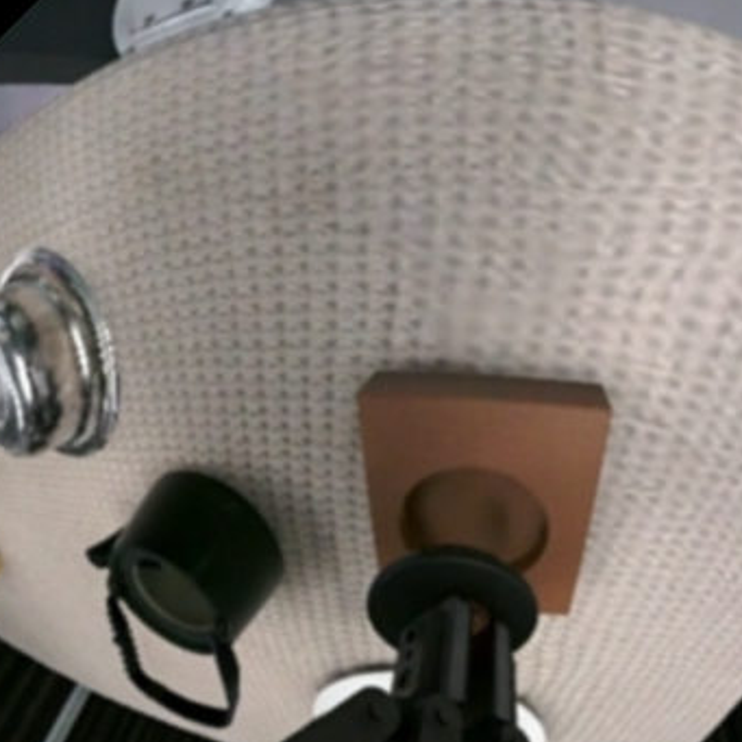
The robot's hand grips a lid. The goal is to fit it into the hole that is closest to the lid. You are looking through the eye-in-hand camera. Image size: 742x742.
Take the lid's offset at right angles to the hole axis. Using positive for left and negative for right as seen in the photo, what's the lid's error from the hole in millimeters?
+3.4 mm
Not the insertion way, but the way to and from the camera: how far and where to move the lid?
6.1 mm closer to the camera
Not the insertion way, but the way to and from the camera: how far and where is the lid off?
6.1 mm too far from the camera
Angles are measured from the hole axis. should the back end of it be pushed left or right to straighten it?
left
